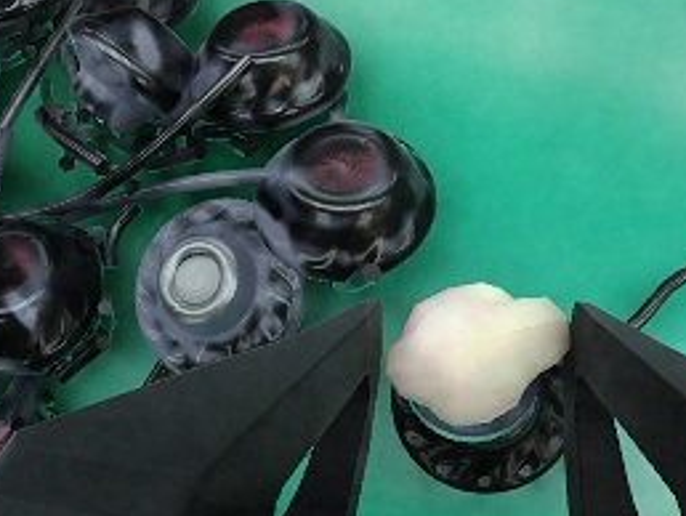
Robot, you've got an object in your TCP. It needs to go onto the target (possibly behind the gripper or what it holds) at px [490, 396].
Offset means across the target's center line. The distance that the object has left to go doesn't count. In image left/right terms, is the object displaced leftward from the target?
Yes
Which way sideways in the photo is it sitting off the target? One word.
left
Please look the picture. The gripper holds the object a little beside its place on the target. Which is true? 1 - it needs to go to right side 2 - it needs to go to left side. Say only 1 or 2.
1
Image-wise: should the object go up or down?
Down
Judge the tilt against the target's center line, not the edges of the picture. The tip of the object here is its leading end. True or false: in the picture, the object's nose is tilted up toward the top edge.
False
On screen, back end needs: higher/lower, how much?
Lower, 11°
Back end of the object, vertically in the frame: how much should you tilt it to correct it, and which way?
11°, down
